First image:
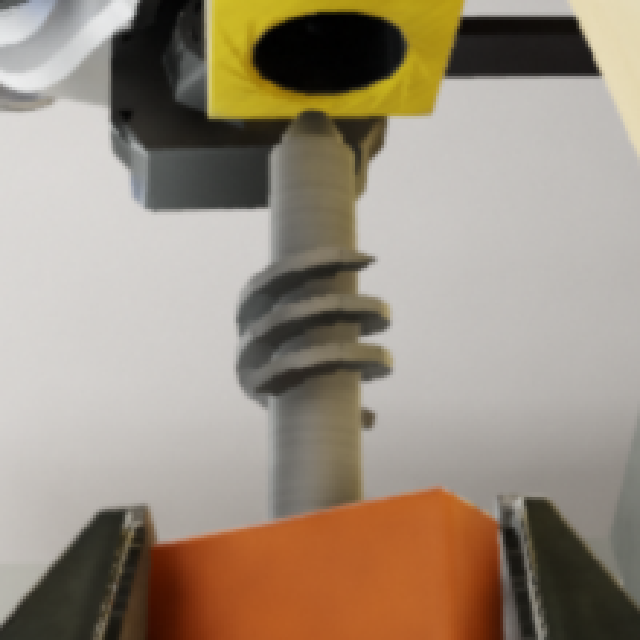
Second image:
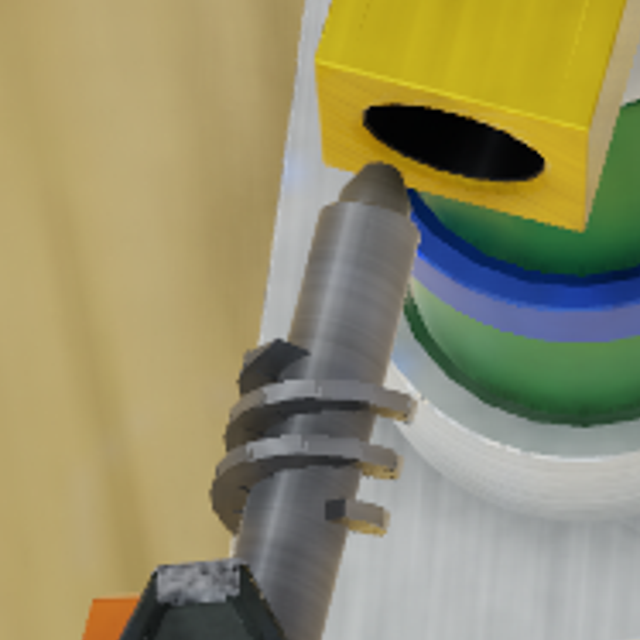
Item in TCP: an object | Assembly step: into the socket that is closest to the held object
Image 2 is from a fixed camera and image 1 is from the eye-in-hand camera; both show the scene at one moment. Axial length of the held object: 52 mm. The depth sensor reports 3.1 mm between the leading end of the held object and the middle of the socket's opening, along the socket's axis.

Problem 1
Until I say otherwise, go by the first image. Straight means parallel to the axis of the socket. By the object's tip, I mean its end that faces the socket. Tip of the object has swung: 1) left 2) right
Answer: 2
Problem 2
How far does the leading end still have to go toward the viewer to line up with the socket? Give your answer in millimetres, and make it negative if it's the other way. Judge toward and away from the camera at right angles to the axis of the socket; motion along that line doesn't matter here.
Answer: +3.7
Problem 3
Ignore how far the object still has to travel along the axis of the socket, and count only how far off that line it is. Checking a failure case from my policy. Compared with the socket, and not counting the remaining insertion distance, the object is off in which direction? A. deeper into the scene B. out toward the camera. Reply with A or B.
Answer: A
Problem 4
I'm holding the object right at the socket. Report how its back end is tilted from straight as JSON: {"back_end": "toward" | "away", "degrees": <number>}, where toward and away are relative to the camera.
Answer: {"back_end": "toward", "degrees": 4}
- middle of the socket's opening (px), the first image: x=329, y=58
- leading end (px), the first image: x=312, y=115
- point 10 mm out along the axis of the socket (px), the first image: x=338, y=165
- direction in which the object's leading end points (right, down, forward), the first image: [-0.01, -0.87, 0.49]
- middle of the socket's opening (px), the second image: x=452, y=147
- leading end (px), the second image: x=383, y=167
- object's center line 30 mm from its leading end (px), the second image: x=281, y=578
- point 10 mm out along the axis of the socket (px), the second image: x=411, y=282
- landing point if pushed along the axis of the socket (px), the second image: x=396, y=126
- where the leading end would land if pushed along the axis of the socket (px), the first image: x=309, y=84
